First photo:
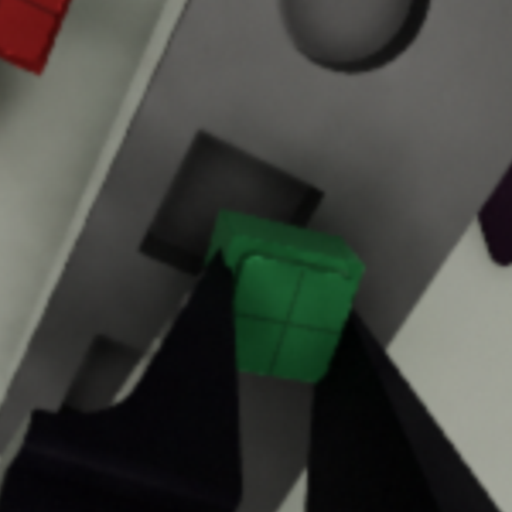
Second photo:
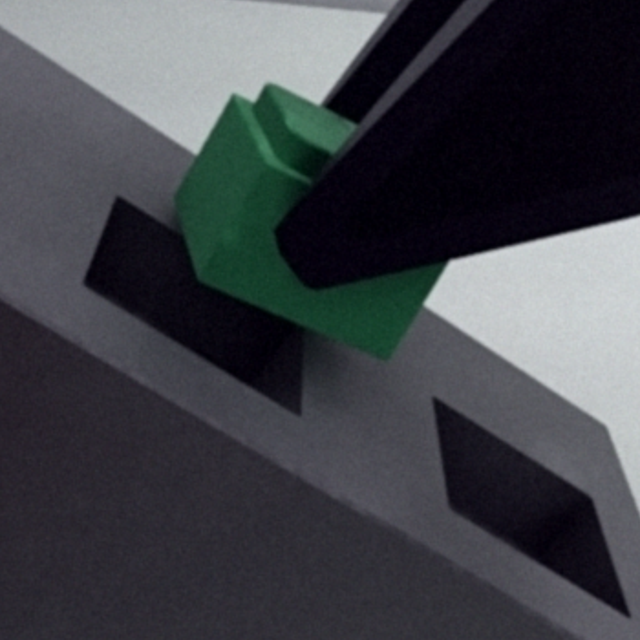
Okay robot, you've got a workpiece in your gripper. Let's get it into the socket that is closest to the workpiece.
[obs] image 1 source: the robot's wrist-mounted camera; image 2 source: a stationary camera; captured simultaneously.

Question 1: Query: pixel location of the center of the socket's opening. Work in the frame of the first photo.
(231, 222)
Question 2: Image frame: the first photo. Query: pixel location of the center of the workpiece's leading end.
(264, 282)
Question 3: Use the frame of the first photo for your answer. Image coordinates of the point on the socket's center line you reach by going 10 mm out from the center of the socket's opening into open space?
(233, 238)
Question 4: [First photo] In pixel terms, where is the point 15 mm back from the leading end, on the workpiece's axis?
(277, 307)
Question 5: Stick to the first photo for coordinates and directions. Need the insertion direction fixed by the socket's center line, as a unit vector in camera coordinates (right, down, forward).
[-0.14, -0.46, 0.88]
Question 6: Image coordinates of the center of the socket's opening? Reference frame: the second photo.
(204, 300)
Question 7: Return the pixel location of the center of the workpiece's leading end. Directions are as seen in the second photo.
(277, 277)
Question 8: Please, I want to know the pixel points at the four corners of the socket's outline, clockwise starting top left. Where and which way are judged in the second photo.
(116, 193), (304, 313), (301, 418), (81, 284)
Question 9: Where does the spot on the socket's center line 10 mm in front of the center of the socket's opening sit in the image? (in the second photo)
(244, 246)
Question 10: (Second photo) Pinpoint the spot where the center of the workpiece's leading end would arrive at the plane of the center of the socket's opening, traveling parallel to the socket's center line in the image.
(262, 296)
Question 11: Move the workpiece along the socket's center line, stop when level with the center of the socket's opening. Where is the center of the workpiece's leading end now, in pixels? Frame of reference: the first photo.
(262, 275)
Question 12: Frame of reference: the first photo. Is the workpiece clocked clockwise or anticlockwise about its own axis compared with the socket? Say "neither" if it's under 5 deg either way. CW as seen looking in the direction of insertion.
Anticlockwise
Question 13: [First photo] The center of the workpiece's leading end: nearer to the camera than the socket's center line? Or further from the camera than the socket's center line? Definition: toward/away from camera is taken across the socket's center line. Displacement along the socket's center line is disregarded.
Further
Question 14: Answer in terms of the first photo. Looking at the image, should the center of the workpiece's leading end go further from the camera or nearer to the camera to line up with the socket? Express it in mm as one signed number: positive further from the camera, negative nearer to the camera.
-16
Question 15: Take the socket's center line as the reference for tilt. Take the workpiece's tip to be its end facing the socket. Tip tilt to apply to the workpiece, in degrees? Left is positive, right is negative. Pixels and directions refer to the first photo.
-7°
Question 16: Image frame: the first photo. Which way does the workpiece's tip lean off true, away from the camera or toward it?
Away
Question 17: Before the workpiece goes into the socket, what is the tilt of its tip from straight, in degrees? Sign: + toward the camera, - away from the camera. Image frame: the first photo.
-2°
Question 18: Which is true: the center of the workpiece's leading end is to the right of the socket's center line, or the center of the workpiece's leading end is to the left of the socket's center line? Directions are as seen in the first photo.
Right
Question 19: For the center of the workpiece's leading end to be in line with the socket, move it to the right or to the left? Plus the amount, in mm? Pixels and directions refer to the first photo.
5 mm left
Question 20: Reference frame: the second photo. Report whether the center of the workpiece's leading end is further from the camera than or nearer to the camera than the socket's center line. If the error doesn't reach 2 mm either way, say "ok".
Further
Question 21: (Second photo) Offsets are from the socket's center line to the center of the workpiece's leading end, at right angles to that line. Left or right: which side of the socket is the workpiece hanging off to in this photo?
right
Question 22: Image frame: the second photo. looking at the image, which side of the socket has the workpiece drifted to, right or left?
right
